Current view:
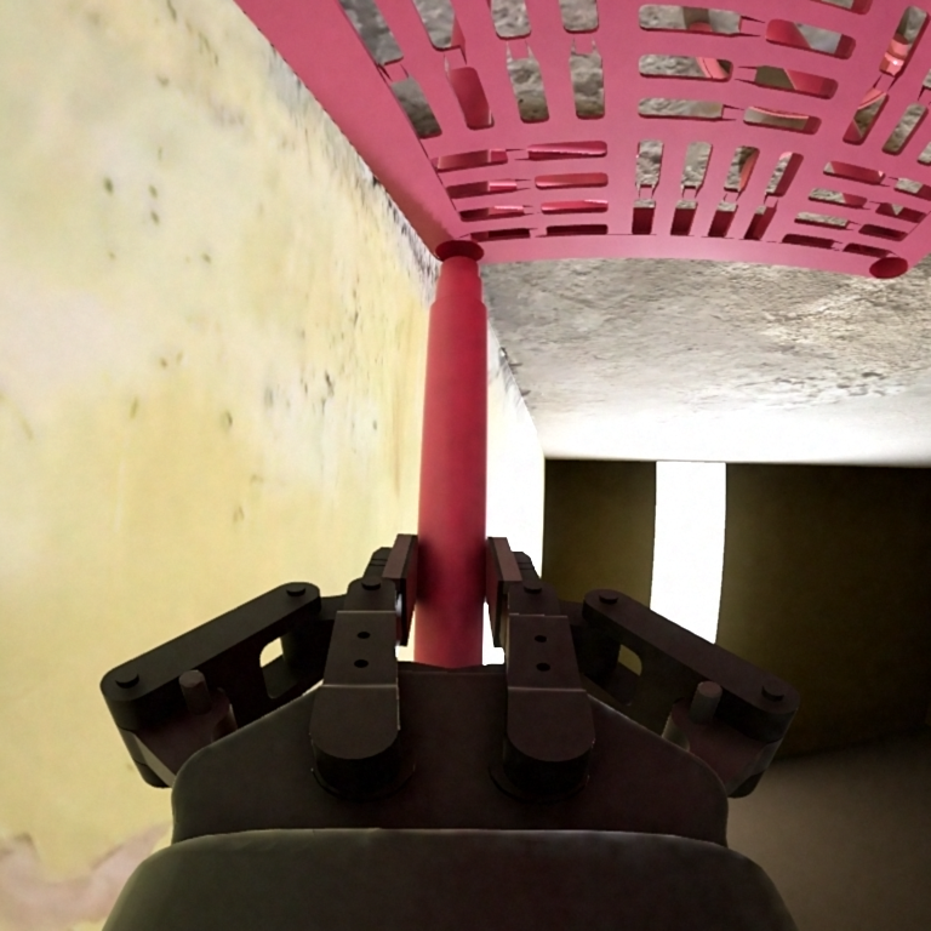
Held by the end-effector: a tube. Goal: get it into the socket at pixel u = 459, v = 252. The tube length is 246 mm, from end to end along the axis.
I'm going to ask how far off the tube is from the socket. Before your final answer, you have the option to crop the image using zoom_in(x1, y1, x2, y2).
zoom_in(350, 210, 540, 400)
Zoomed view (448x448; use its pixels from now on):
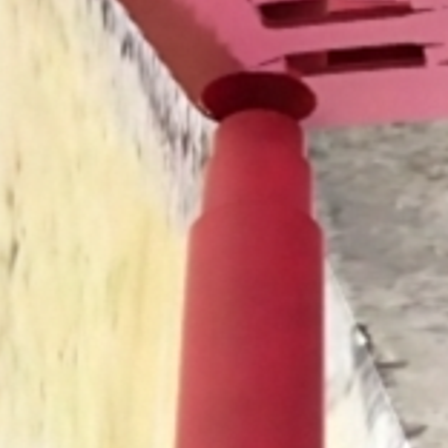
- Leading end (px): (259, 140)
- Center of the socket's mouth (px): (259, 99)
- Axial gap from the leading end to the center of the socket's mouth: 2.8 mm
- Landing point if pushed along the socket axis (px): (260, 128)

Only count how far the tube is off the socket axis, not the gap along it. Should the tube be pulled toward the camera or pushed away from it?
pulled

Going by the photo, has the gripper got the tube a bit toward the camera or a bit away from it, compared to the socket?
A bit away from the camera, 11.0 mm.

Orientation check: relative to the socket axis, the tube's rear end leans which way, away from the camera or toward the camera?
Toward

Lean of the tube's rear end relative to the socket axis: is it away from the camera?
No
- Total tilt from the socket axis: 13°
